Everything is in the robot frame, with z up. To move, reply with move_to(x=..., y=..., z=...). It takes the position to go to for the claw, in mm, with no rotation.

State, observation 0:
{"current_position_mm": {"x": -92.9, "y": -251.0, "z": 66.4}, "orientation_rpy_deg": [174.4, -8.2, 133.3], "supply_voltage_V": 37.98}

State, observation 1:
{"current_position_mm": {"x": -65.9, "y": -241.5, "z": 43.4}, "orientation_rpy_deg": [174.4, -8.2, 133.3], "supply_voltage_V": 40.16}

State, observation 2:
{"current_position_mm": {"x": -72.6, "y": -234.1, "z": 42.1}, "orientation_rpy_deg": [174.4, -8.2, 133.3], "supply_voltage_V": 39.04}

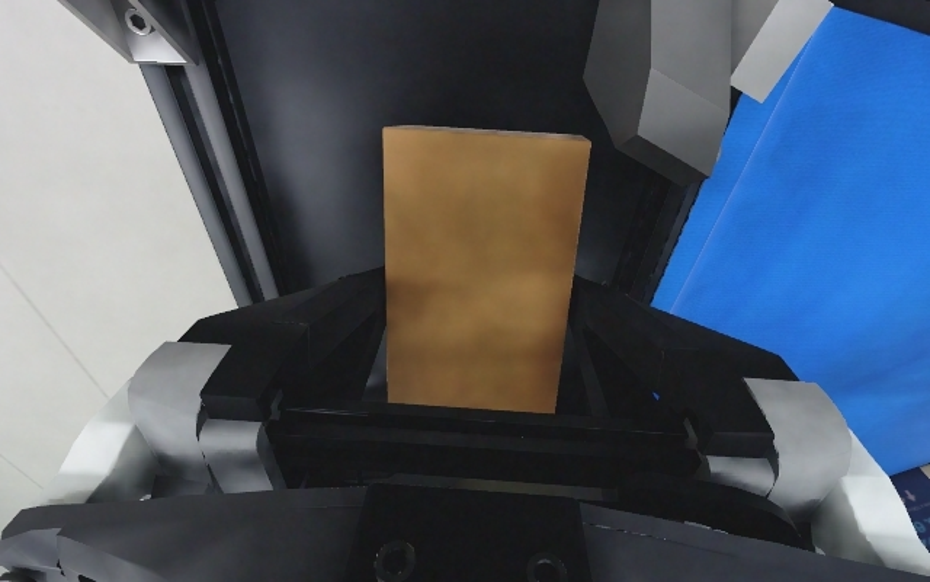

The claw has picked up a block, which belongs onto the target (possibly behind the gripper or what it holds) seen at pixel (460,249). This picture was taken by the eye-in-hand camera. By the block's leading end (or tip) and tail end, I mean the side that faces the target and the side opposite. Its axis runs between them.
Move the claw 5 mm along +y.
move_to(x=-72.6, y=-229.1, z=42.1)
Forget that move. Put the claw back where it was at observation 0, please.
move_to(x=-92.9, y=-251.0, z=66.4)
